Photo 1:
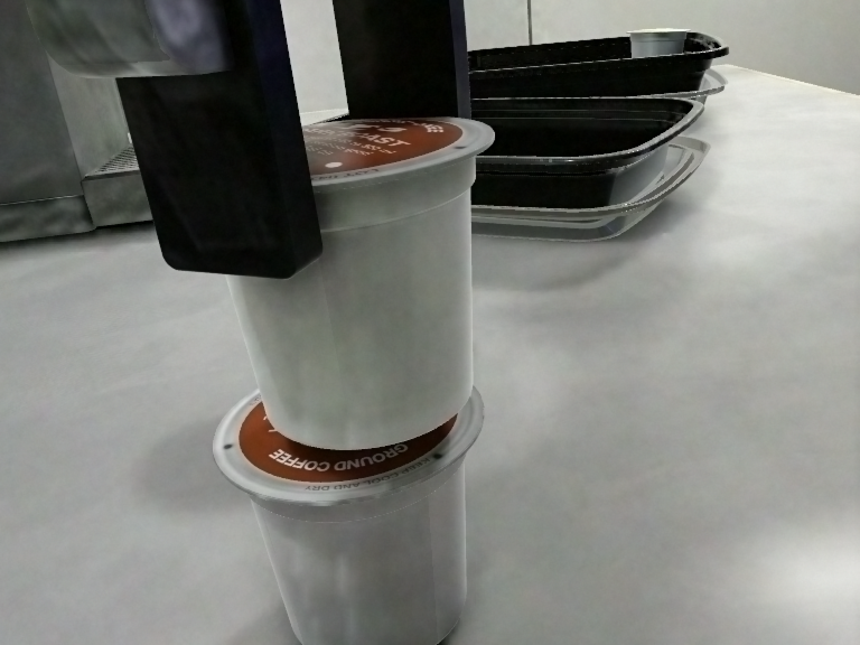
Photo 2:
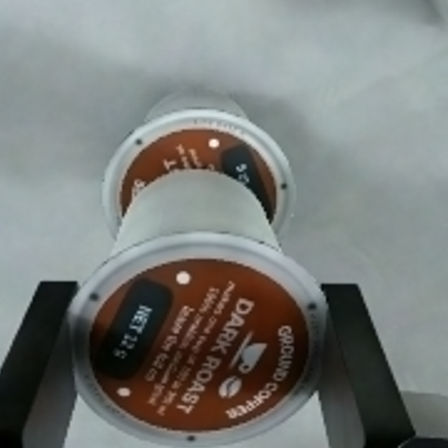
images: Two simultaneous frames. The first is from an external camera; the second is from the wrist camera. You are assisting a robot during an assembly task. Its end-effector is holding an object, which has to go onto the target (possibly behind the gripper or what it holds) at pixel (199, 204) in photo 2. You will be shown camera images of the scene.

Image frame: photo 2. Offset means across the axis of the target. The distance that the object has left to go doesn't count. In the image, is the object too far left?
Yes
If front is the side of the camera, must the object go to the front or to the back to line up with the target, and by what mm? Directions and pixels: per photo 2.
To the front, 6.1 mm.
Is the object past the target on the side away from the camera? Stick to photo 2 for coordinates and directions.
Yes
